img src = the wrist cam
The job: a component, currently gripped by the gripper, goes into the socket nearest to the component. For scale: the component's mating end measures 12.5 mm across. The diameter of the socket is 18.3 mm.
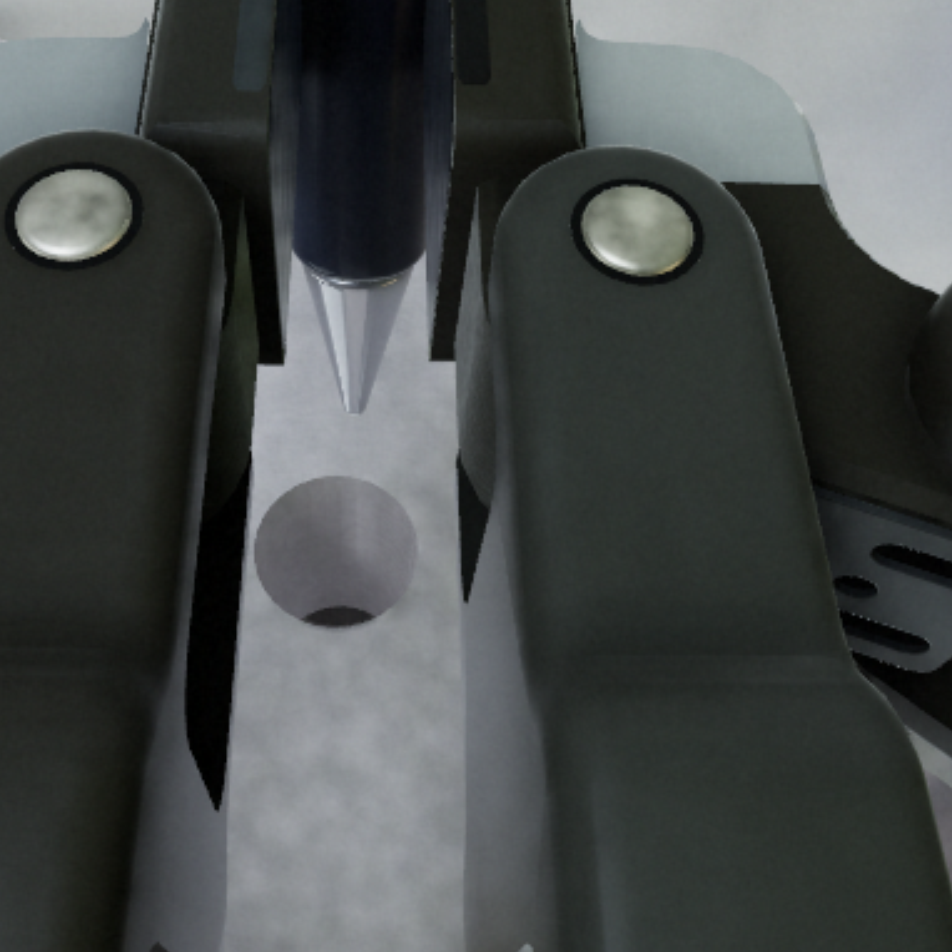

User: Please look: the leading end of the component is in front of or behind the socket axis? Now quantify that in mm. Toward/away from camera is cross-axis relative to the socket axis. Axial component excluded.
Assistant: 4 mm behind
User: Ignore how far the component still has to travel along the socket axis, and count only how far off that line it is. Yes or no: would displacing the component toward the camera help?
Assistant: Yes
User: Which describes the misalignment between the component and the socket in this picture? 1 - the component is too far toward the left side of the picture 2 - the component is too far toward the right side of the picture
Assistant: 2
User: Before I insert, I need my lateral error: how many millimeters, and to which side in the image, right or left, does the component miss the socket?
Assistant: 2 mm, right
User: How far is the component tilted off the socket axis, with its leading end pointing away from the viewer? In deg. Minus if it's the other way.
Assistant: -16
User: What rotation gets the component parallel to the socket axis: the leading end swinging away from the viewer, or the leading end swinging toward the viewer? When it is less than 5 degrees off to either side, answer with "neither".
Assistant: Away
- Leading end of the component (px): (354, 410)
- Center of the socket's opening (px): (336, 548)
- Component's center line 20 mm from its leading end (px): (358, 242)
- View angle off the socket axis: 24 degrees
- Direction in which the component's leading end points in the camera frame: [-0.04, 0.77, 0.63]
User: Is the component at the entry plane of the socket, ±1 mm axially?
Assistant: No
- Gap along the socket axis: 23 mm
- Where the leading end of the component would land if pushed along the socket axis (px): (355, 514)
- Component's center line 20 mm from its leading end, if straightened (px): (354, 288)
